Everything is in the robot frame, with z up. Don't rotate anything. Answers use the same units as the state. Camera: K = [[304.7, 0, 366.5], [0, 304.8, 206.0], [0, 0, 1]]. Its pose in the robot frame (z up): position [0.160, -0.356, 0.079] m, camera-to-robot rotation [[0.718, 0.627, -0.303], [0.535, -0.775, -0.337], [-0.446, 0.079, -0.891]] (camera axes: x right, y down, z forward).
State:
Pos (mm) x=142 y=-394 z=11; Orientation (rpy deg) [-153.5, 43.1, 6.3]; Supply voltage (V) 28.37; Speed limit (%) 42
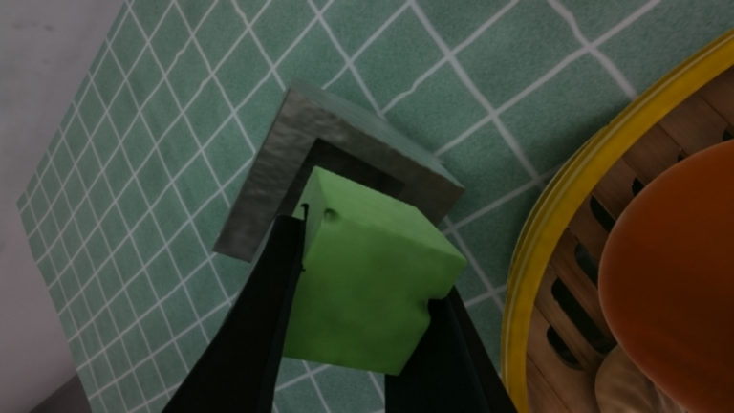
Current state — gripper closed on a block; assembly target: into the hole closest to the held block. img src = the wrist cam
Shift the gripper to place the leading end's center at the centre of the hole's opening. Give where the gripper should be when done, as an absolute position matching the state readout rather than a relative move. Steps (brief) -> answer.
Now at x=142 y=-394 z=11
Move by x=-15 y=-1 z=-18
x: 142 - 15 = 127
y: -394 - 1 = -395
z: 11 - 18 = -7
Answer: x=127 y=-395 z=-7

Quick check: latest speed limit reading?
42%
